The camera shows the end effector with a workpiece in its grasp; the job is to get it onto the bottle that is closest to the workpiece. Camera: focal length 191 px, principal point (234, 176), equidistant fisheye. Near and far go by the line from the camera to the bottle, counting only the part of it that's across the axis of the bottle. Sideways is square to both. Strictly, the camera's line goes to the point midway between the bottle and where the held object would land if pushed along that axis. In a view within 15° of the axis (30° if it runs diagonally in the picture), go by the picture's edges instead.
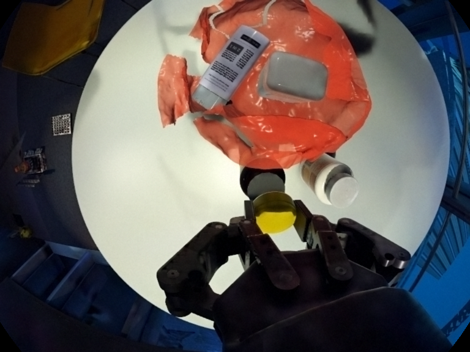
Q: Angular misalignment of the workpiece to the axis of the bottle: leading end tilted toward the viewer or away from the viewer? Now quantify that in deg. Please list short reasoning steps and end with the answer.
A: Leading end at (272, 207)
10 mm back along its center line: (273, 216)
If it were straight, that would be at (274, 213)
The difference has a component of 2.8 px away from the viewer
At about 0.97 px/mm, that's 2.8 / 0.97 = 2.9 mm
Its tail end leans asin(2.9 / 10) = 17° that way, so its leading end points toward the viewer
Answer: 17° toward
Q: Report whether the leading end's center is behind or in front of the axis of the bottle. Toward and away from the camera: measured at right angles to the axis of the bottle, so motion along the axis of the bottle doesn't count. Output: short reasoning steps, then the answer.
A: Leading end at (272, 207), bottle at (266, 190)
Gap along the axis ≈ 12.7 mm
Pushed straight on, it lands at (270, 201)
Its miss has a component of 11.2 px away from the viewer
Scale that way ≈ 0.94 px/mm
Offset = 11.2 / 0.94 = 11.9 mm
Answer: Behind
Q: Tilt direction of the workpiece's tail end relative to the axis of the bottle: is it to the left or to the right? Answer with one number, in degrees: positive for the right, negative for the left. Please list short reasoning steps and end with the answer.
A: Leading end at (272, 207)
10 mm back along its center line: (273, 216)
If it were straight, that would be at (274, 213)
The difference has a component of 1.1 px to the left
At about 1.17 px/mm, that's 1.1 / 1.17 = 0.9 mm
Its tail end leans asin(0.9 / 10) = 5° that way, so its leading end points to the right
Answer: -5
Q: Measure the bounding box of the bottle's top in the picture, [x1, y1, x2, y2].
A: [247, 172, 285, 207]
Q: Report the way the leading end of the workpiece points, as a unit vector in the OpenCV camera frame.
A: [0.00, -0.60, 0.80]
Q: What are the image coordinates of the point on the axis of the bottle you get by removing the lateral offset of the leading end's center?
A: (268, 196)
